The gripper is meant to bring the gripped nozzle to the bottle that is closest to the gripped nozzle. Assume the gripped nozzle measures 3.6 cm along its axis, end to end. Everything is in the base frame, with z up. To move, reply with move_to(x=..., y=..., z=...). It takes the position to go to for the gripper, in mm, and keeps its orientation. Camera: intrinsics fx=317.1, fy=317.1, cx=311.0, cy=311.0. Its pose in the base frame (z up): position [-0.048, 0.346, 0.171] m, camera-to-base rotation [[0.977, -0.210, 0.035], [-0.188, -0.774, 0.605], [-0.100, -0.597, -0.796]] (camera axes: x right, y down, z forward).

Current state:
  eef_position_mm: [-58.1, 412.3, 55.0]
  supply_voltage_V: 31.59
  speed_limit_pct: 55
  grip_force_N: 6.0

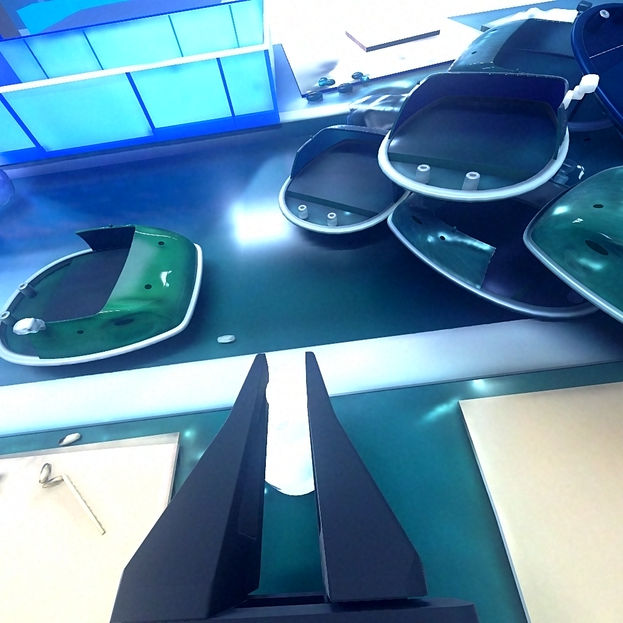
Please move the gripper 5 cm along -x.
move_to(x=-108.1, y=412.3, z=55.0)

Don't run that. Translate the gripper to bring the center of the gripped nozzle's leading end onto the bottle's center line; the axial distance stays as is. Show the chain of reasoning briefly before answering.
Now at [-58.1, 412.3, 55.0]
Move by [-7.1, -4.7, 0.0]
x: -58.1 - 7.1 = -65.2
y: 412.3 - 4.7 = 407.6
z: 55.0 + 0.0 = 55.0
Final answer: move_to(x=-65.2, y=407.6, z=55.0)
